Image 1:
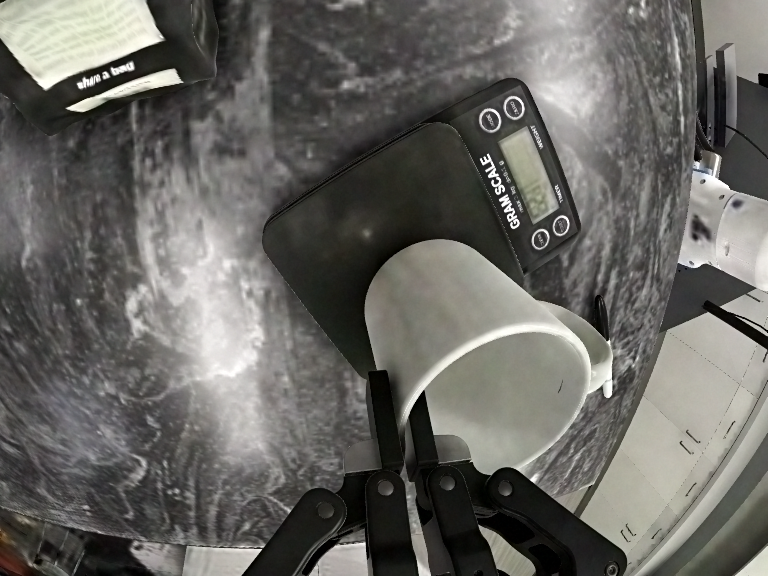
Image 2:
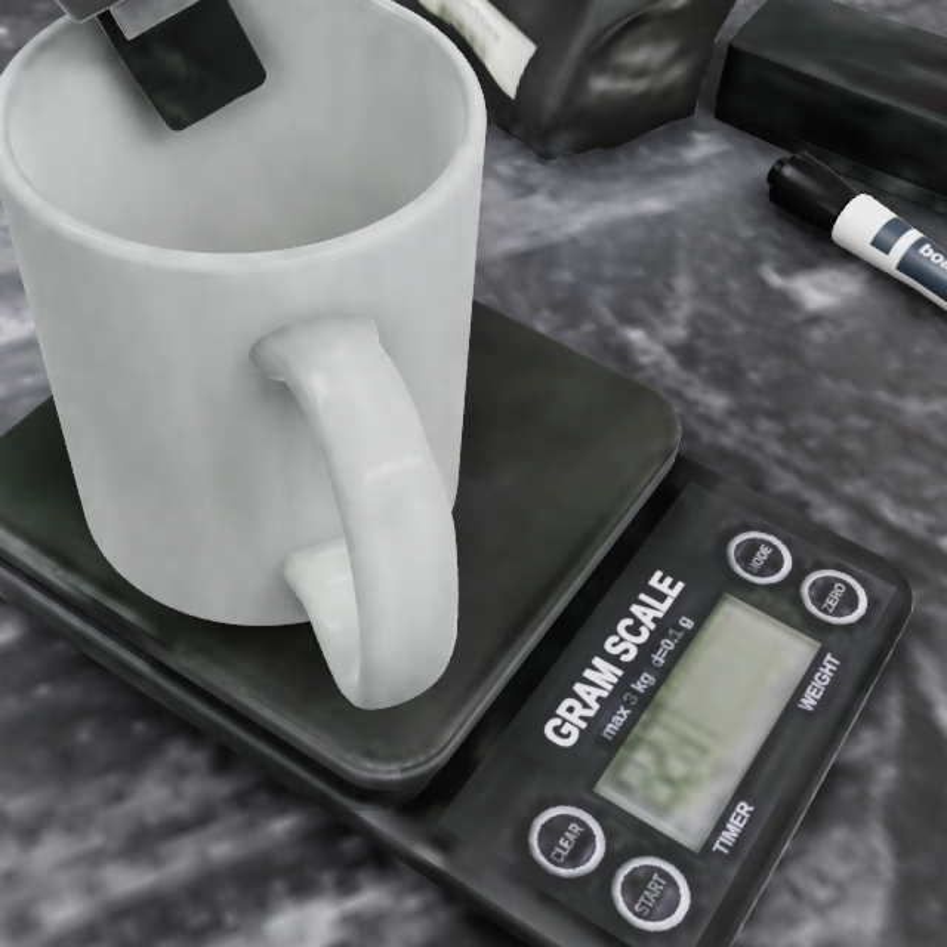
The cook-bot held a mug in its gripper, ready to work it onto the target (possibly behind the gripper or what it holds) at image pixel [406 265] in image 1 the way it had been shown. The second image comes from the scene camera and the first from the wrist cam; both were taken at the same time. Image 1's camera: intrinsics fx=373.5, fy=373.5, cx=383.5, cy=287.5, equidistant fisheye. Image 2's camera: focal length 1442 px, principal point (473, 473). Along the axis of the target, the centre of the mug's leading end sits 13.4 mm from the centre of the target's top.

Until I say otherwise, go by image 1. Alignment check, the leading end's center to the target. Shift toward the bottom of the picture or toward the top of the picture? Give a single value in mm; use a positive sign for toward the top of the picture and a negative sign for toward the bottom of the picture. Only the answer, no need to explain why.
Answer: 20.2

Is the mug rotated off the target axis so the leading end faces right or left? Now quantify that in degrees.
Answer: 0°

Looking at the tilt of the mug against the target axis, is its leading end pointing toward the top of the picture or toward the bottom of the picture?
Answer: up

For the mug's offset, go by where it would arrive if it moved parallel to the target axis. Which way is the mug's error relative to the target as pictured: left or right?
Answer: Right

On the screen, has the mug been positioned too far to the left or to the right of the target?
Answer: It has been positioned too far to the right.
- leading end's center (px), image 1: (432, 304)
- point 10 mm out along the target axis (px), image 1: (410, 270)
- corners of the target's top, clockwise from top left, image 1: (249, 236), (449, 112), (531, 290), (370, 389)
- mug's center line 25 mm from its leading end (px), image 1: (445, 325)
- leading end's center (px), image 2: (272, 476)
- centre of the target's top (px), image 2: (335, 450)
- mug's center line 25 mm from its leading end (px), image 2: (265, 397)
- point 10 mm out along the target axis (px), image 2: (335, 420)
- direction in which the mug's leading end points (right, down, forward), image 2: [-0.05, 0.65, 0.76]
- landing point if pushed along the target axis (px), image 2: (274, 516)
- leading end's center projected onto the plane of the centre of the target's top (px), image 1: (426, 295)
